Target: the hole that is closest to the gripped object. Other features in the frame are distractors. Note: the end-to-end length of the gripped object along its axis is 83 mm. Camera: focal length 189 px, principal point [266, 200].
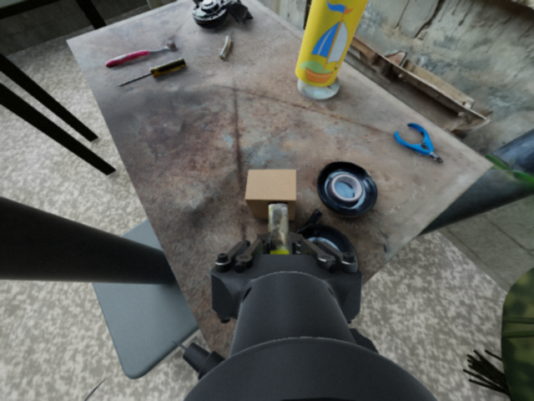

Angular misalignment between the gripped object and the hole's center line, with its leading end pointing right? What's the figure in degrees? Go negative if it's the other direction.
-4

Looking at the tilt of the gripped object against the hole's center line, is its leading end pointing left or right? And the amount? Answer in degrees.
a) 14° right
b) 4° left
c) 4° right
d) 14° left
b

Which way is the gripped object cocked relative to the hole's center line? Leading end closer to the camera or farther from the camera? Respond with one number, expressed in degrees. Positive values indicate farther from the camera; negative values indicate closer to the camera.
7

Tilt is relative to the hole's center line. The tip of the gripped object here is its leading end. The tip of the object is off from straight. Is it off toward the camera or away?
away

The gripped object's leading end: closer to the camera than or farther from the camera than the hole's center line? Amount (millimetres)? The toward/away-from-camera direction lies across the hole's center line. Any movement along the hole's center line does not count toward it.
Can't tell exactly from this view: probably between 14.0 mm closer and 0.0 mm. A closer look or another angle would help.

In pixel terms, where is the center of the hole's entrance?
[277, 203]

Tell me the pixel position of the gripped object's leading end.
[277, 205]

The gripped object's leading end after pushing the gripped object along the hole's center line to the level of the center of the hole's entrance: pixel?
[278, 202]
